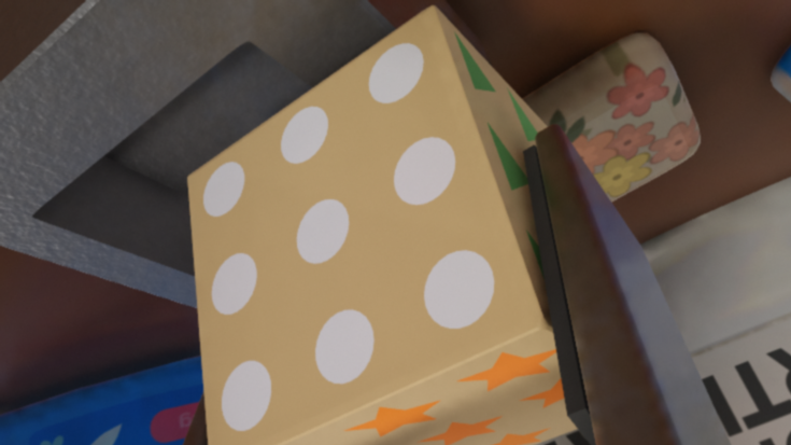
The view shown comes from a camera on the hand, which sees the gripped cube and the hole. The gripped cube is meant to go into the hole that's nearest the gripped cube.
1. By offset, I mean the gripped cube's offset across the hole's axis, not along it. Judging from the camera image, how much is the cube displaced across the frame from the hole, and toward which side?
29.6 mm toward the right

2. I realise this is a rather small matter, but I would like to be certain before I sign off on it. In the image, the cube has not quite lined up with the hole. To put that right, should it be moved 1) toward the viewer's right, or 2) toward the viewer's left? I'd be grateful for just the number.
2

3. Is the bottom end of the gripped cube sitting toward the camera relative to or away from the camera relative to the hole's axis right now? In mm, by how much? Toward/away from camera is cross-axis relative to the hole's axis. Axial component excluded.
10.6 mm toward

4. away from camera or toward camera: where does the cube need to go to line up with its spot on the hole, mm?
away from camera, 10.6 mm

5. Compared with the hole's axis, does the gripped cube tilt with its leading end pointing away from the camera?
No

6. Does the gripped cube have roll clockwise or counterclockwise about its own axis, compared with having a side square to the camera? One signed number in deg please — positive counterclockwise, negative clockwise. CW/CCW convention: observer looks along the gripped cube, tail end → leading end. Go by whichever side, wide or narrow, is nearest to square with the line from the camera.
27
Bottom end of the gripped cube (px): x=391, y=158
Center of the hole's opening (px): x=248, y=196
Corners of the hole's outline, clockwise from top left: x=29, y=216, x=247, y=38, x=434, y=179, x=249, y=296
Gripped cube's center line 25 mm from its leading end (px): x=420, y=269
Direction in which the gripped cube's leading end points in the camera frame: [-0.22, -0.84, 0.50]
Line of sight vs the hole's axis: 52 degrees

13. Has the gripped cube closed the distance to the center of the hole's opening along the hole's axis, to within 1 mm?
No
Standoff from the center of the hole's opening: 7.1 mm
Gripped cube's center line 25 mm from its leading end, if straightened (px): x=424, y=265
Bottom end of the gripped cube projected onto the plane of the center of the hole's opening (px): x=382, y=132
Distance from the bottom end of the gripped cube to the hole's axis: 31.4 mm
